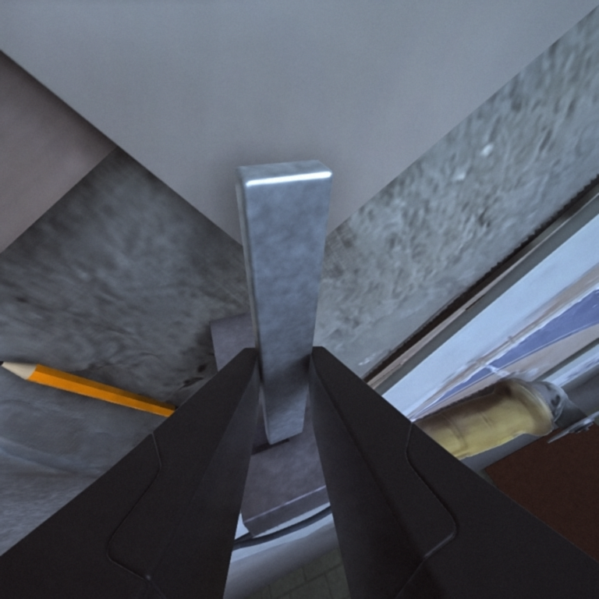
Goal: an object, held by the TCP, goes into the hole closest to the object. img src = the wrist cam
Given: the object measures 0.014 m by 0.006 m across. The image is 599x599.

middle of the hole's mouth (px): (268,434)
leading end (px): (284,431)
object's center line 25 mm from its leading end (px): (284,403)
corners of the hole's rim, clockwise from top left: (243,429), (286,414), (294,439), (248,456)
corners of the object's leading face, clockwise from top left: (265,430), (297,418), (303,432), (269,446)
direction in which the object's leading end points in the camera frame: [-0.04, 0.72, 0.69]
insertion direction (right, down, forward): [-0.01, 0.73, 0.69]
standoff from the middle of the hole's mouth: 2.2 mm
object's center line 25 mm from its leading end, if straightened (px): (282,402)
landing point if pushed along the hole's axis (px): (284,433)

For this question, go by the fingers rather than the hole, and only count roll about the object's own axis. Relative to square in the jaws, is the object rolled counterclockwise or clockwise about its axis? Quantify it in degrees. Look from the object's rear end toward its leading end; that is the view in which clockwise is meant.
counterclockwise, 19°

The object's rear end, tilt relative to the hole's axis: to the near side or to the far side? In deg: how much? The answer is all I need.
near side, 1°
